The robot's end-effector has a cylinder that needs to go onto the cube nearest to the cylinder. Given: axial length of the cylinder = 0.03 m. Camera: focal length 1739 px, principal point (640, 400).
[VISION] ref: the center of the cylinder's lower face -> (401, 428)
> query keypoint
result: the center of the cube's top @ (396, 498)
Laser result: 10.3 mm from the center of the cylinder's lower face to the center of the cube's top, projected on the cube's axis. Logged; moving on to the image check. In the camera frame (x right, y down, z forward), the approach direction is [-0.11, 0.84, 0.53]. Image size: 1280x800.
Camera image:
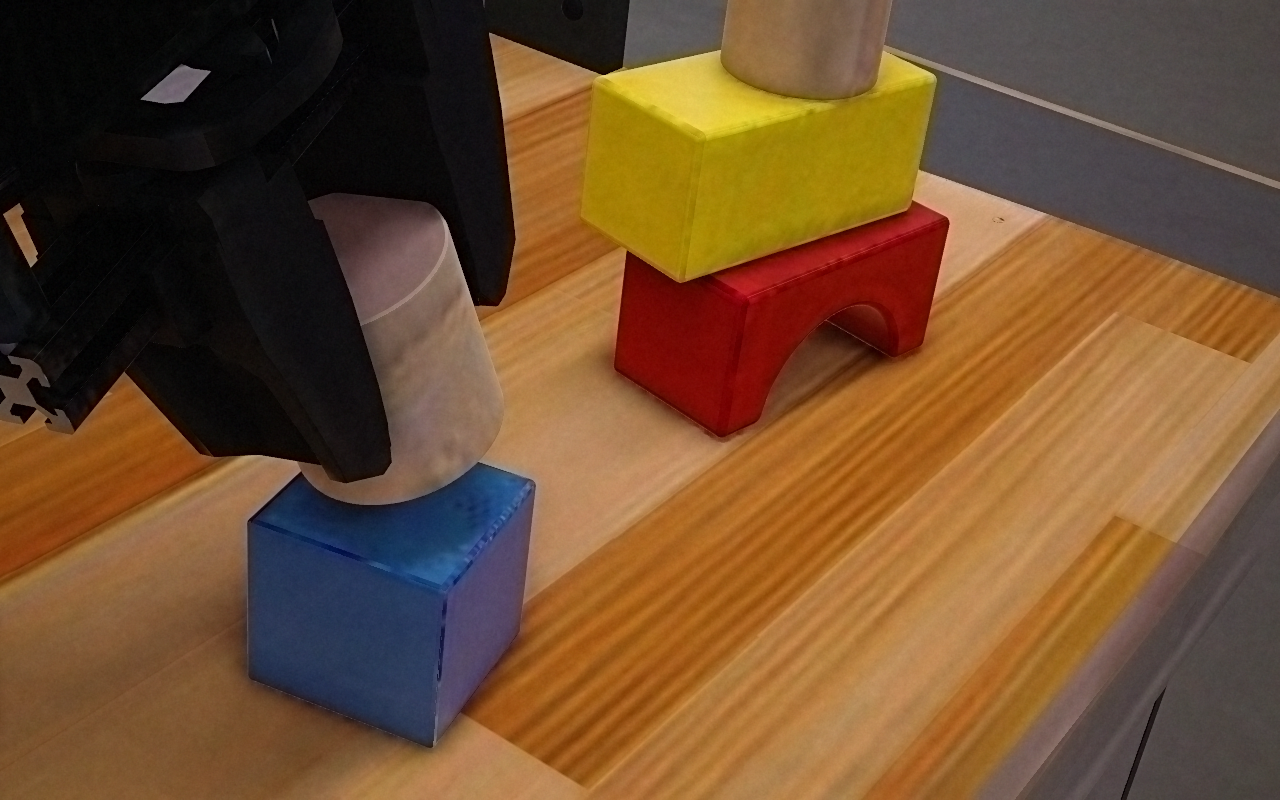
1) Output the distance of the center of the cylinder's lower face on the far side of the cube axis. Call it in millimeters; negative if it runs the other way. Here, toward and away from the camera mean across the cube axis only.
2
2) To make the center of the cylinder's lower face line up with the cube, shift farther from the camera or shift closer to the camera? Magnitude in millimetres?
closer, 2 mm
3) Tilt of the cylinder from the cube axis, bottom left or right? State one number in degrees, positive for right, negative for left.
17
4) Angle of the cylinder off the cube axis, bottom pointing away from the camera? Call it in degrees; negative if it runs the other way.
10
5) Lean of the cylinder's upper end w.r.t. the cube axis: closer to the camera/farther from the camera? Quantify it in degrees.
closer, 10°
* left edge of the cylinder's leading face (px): (298, 448)
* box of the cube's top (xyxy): [242, 417, 540, 591]
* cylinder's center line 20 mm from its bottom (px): (359, 319)
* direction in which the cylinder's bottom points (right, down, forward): [0.18, 0.72, 0.67]
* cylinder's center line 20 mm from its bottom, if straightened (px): (406, 301)
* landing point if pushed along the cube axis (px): (398, 490)
